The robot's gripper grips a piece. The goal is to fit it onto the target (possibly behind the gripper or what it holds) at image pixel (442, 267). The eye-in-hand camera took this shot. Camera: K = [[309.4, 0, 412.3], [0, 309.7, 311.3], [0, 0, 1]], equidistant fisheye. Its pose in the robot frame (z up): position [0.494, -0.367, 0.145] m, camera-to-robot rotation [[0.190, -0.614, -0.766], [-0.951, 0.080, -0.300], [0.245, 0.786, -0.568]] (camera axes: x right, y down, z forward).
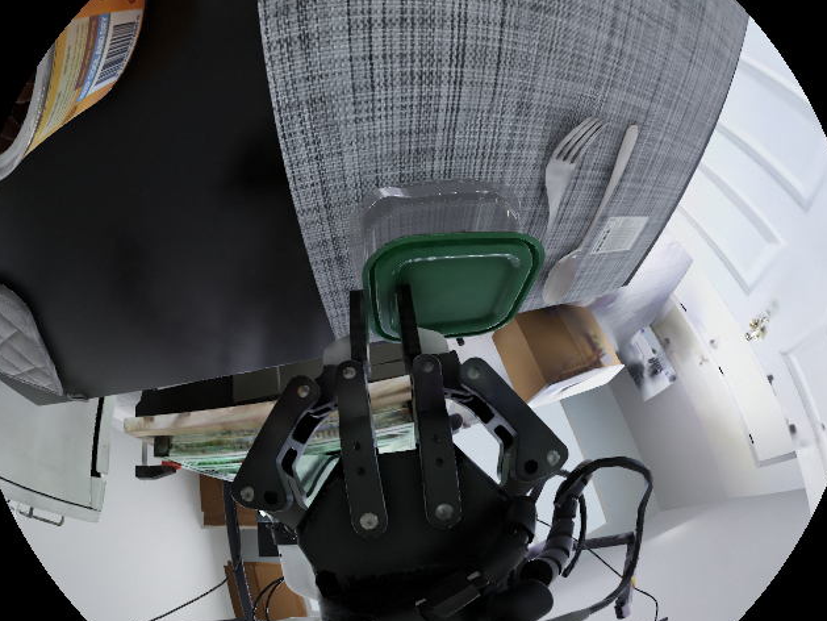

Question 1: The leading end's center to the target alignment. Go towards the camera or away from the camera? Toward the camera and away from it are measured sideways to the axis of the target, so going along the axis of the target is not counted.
towards
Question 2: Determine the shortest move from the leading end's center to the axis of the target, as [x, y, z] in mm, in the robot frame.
[6.3, 2.4, 0.0]
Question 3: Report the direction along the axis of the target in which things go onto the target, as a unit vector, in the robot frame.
[0.00, 0.00, -1.00]
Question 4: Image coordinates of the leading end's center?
(450, 291)
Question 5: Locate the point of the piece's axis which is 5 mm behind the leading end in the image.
(452, 298)
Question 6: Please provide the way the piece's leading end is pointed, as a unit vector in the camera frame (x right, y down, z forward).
[-0.13, -0.83, 0.55]
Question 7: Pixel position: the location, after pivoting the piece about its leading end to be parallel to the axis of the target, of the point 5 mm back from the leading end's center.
(453, 298)
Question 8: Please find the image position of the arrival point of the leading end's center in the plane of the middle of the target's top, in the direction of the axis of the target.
(443, 275)
